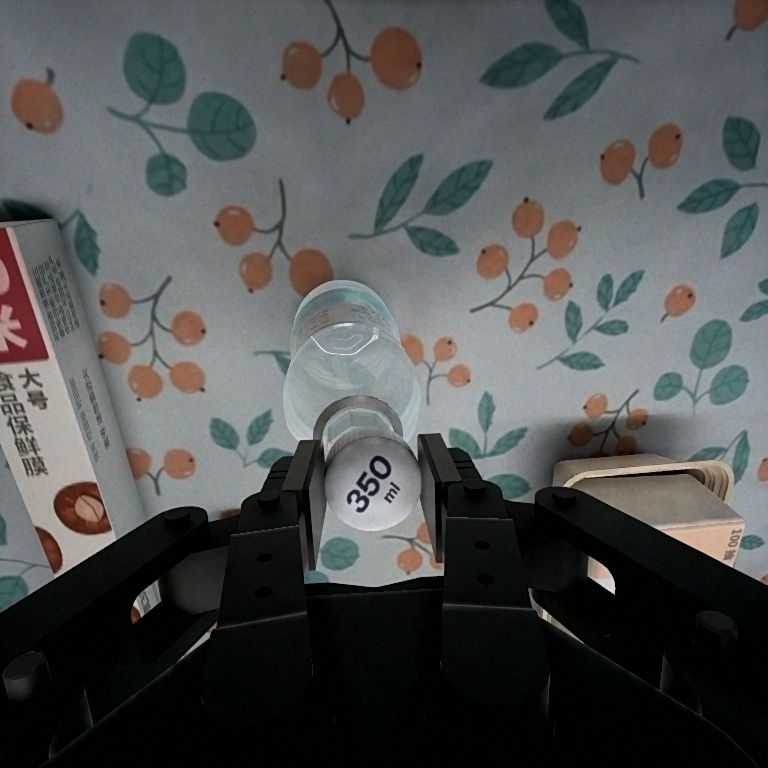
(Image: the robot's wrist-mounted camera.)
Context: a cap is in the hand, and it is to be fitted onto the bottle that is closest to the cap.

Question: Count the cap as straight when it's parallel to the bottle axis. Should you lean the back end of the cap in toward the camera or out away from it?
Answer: away
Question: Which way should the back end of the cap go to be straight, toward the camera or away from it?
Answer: Away from the camera, by 15°.
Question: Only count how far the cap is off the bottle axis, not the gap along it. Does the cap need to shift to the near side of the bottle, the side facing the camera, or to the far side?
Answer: near
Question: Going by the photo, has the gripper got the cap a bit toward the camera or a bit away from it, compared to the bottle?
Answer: A bit away from the camera, 1.5 mm.
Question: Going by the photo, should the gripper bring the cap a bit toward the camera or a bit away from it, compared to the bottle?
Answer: A bit toward the camera, 1.5 mm.
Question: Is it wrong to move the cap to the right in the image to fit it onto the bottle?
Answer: Yes
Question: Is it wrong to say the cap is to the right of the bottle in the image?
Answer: No
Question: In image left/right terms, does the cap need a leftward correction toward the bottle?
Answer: Yes
